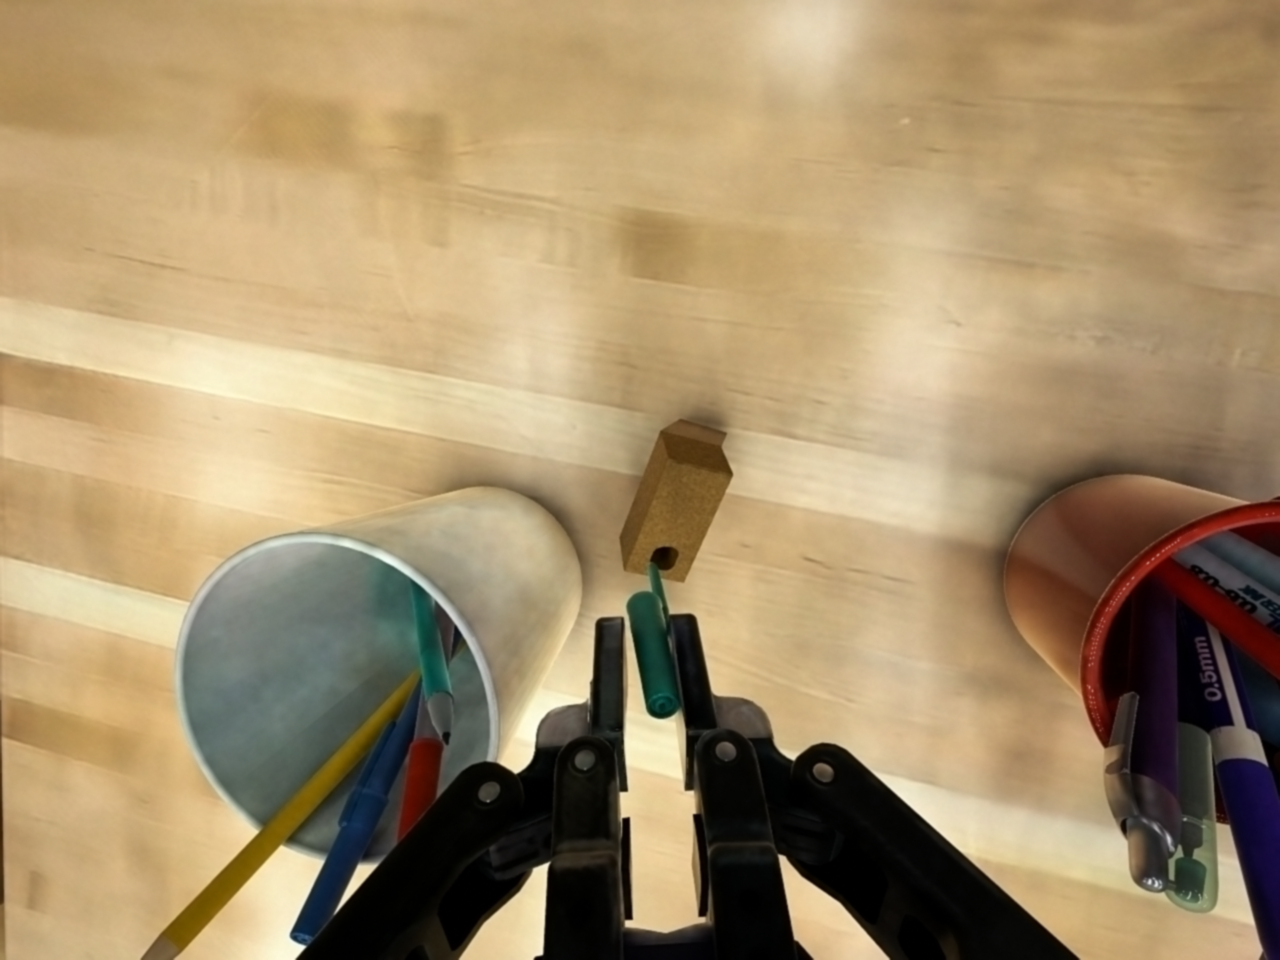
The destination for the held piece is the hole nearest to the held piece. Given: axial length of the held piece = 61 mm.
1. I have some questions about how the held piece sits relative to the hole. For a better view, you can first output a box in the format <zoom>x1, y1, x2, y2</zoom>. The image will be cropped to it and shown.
<zoom>570, 510, 730, 670</zoom>
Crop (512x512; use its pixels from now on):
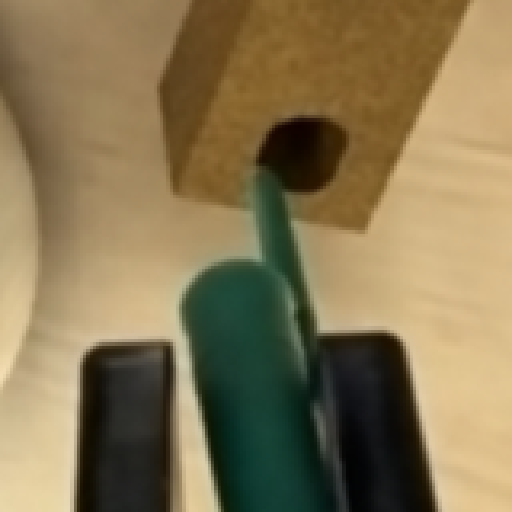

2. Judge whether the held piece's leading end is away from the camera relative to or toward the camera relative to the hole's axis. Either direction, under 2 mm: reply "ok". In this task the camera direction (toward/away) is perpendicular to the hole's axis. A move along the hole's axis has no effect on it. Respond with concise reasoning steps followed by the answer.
Leading end at (261, 178), hole at (300, 154)
Gap along the axis ≈ 11.7 mm
Pushed straight in, it lands at (247, 105)
Its miss has a component of 58.7 px toward the camera
Scale that way ≈ 7.79 px/mm
Offset = 58.7 / 7.79 = 7.5 mm
Final answer: toward

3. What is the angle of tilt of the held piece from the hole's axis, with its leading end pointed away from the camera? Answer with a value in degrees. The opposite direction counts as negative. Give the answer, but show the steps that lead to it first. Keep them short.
If it were straight, the held piece would be seen about 39° from end-on
It's seen about 32° from end-on
Its rear end leans 39 - 32 = 7° toward the camera, so its leading end points away from the camera
Final answer: 7
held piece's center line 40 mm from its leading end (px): (316, 444)
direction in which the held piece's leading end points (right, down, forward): [-0.09, -0.41, 0.91]
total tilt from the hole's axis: 7 deg
